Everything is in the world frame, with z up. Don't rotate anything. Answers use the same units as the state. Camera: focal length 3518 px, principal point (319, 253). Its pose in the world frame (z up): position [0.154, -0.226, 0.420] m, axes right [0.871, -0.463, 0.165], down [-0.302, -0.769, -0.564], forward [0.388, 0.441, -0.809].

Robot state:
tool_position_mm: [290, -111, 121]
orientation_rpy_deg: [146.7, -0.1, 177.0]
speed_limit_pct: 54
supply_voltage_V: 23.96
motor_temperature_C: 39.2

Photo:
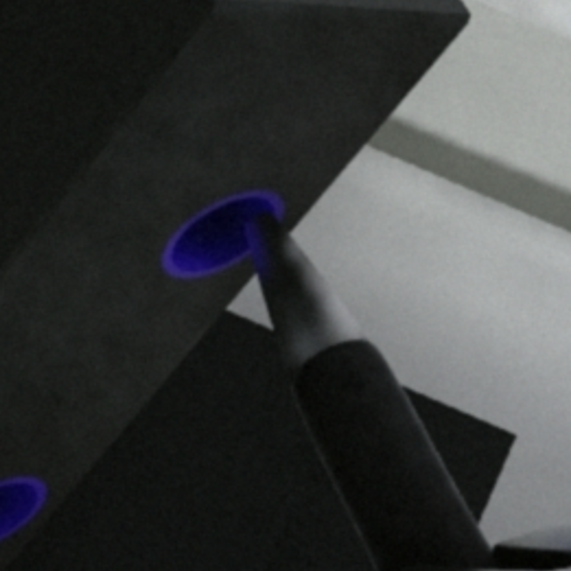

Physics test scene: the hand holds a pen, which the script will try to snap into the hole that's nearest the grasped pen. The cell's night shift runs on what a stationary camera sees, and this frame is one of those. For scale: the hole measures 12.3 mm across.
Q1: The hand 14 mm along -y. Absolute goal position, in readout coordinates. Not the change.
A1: [290, -125, 121]
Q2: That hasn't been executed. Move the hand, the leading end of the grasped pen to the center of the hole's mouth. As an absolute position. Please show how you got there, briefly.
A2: Now at [290, -111, 121]
Move by [-2, 3, -5]
x: 290 - 2 = 288
y: -111 + 3 = -108
z: 121 - 5 = 116
=> [288, -108, 116]
